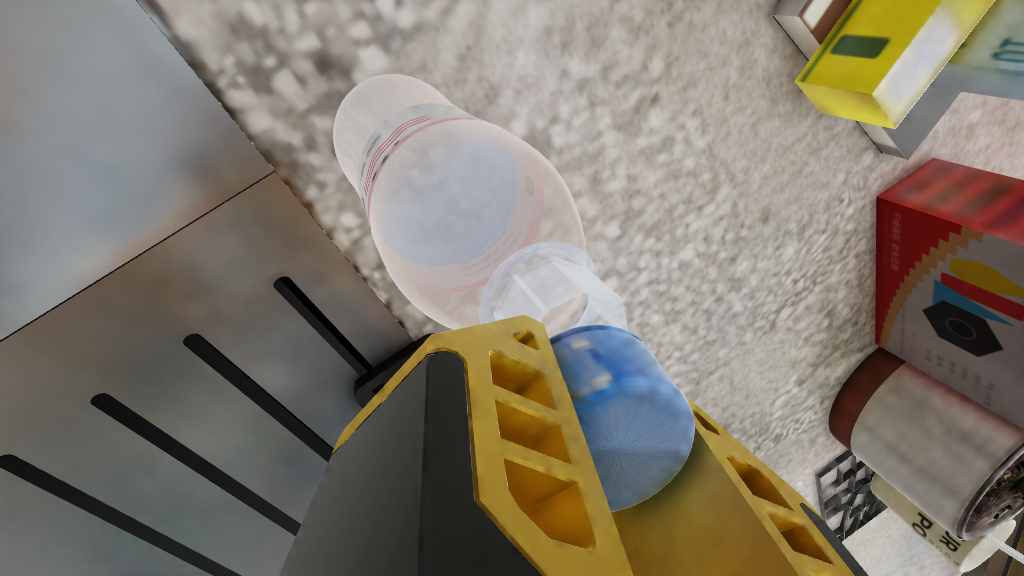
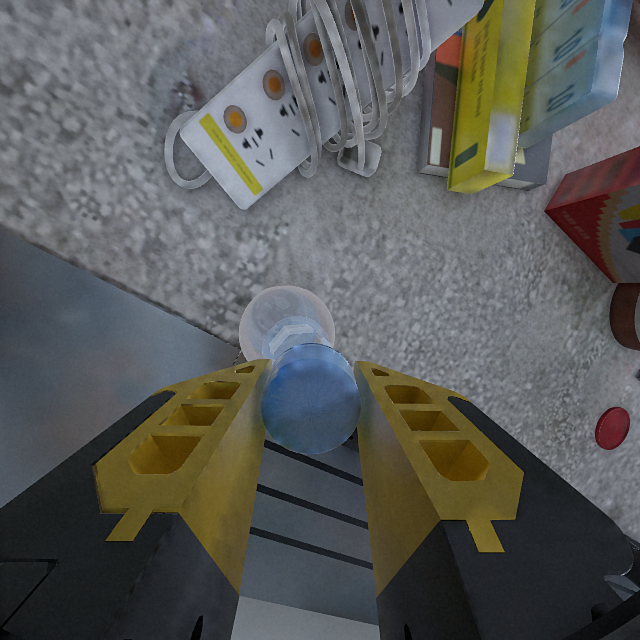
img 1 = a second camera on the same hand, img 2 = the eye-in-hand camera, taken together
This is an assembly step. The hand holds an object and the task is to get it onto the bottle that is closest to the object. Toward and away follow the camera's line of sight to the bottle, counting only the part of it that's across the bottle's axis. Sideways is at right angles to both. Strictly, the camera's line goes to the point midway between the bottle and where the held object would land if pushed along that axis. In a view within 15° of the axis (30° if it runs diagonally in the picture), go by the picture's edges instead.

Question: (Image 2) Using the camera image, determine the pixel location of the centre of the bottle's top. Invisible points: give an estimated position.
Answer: [303, 360]
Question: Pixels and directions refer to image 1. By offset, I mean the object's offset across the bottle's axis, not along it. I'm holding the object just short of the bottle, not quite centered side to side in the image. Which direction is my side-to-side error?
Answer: Leftward.
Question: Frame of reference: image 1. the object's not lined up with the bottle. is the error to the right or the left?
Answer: to the left
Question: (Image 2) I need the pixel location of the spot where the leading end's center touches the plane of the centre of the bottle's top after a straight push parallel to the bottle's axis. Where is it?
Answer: [307, 377]
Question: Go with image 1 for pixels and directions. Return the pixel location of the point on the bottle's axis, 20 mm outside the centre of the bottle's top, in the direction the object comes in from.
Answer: [629, 400]
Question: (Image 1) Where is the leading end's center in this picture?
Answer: [583, 390]
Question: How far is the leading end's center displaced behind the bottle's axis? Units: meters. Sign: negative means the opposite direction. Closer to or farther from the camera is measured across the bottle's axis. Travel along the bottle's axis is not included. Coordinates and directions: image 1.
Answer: +0.0044
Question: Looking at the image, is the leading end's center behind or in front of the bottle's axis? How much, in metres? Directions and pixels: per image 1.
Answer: Behind, 0.0044 m
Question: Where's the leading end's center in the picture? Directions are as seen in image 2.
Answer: [311, 384]
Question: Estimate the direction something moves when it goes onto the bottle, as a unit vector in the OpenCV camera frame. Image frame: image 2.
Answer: [-0.23, -0.12, 0.97]
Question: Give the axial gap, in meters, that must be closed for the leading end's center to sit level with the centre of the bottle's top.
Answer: 0.0076 m
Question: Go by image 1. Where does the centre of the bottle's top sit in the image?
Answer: [577, 342]
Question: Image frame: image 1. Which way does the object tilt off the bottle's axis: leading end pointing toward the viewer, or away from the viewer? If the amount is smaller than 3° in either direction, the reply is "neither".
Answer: Away
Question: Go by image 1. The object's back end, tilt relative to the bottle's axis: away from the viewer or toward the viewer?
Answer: Toward
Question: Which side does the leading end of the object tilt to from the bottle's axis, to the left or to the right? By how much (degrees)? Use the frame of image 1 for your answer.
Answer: Right, 6.4°
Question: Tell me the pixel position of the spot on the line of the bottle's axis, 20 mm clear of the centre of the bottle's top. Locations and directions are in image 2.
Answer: [313, 378]
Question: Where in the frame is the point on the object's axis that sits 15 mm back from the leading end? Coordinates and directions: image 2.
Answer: [310, 403]
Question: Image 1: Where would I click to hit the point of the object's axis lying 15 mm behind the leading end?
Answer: [609, 438]
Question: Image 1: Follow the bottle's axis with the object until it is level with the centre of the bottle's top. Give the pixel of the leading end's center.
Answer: [566, 369]
